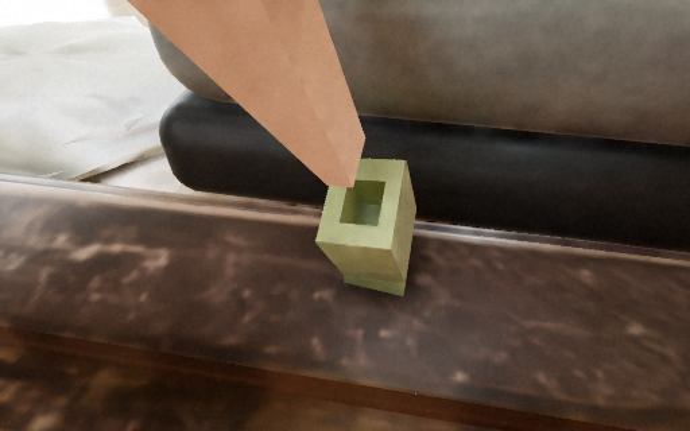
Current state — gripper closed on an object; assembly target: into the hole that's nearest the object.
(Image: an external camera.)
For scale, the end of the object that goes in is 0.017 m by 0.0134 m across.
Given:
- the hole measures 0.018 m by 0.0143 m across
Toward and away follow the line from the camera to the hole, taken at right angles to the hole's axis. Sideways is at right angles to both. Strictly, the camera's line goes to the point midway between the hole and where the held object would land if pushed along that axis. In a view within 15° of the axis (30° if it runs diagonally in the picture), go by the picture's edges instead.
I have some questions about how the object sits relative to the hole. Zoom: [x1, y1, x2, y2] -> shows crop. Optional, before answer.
[180, 0, 500, 320]
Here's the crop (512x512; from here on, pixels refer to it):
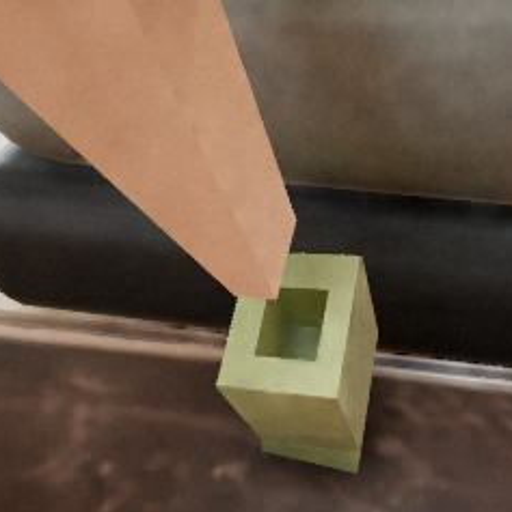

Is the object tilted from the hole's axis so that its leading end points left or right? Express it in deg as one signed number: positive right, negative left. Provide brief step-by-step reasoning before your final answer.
Leading end at [266, 258]
50 mm back along its center line: [132, 61]
If it were straight, that would be at [168, 43]
The difference has a component of 40.3 px left
At about 8.09 px/mm, that's 40.3 / 8.09 = 5.0 mm
Its back end leans asin(5.0 / 50) = 6° that way, so its leading end points right
=> 6

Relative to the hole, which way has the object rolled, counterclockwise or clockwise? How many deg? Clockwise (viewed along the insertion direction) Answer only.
3 deg clockwise
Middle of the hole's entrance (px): [291, 322]
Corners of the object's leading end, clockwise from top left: [255, 219], [297, 220], [277, 299], [234, 296]
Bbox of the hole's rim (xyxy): [254, 286, 329, 361]
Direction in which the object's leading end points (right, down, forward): [0.34, 0.38, 0.86]
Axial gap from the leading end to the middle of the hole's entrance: 27.2 mm
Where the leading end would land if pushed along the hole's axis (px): [295, 321]
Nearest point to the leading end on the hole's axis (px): [262, 259]
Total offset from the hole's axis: 0.8 mm
